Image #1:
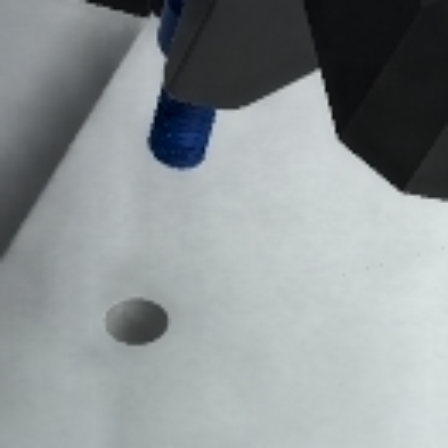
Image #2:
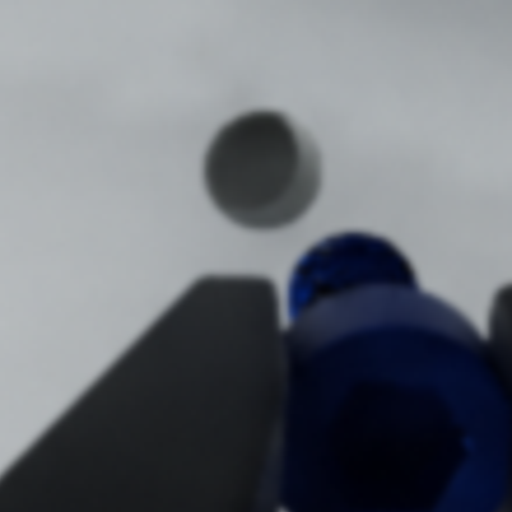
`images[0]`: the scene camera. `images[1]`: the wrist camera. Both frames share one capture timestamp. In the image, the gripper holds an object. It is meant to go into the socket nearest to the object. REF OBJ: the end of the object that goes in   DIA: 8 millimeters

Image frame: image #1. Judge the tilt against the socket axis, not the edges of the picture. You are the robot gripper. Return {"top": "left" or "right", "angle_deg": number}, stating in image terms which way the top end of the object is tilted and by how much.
{"top": "right", "angle_deg": 9}
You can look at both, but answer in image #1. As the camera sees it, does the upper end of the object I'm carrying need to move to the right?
No
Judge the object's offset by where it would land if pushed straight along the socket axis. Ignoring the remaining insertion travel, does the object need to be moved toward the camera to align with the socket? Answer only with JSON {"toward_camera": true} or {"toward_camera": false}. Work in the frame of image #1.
{"toward_camera": true}
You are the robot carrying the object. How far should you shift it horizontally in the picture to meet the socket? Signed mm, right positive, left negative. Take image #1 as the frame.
-4.9 mm
